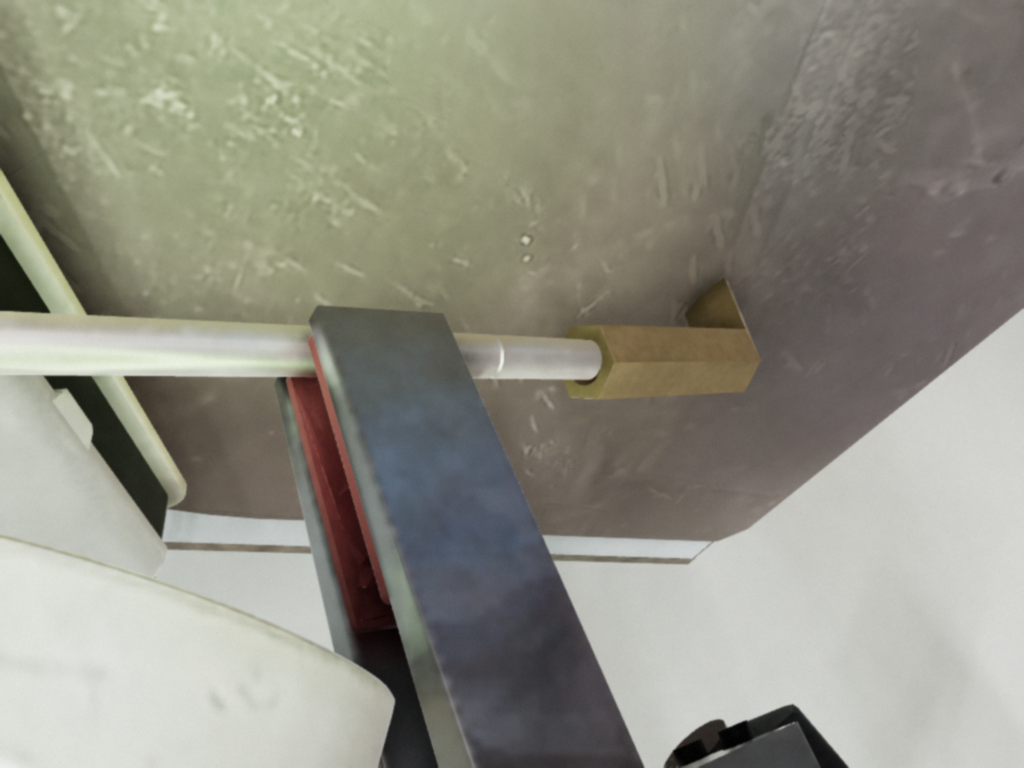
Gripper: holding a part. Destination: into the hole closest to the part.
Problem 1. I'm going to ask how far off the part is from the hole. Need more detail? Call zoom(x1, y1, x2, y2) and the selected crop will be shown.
zoom(470, 280, 680, 490)
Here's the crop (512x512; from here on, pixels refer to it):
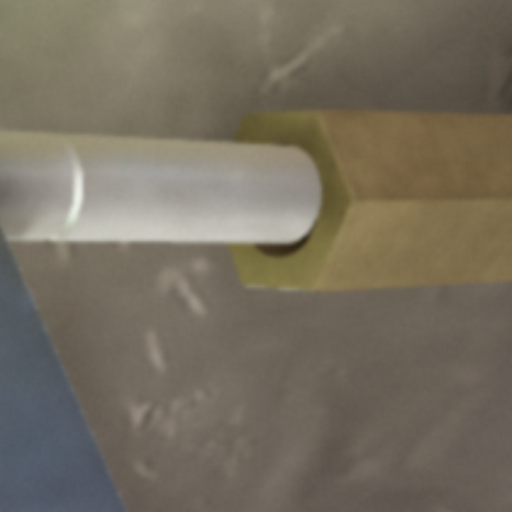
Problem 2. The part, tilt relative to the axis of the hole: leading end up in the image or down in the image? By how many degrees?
Down, 2 degrees
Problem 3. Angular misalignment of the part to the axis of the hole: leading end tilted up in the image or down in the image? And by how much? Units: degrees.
Down, 2 degrees
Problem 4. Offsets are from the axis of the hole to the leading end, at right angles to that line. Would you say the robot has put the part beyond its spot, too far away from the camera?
No
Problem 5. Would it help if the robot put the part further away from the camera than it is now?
Yes
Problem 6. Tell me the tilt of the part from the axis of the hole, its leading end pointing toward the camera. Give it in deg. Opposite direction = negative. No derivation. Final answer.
1
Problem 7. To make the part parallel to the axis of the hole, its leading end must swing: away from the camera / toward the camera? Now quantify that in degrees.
Away, 1 degree
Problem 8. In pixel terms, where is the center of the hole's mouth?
(277, 200)
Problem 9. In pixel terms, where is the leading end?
(293, 194)
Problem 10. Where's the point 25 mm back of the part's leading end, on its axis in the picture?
(48, 187)
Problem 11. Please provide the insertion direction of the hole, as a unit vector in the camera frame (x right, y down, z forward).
[0.78, -0.03, 0.63]
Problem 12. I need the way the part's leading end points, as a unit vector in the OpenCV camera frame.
[0.79, 0.00, 0.61]
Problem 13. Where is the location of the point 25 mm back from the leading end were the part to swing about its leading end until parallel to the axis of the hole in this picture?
(53, 196)
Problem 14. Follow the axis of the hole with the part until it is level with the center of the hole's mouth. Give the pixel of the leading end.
(329, 194)
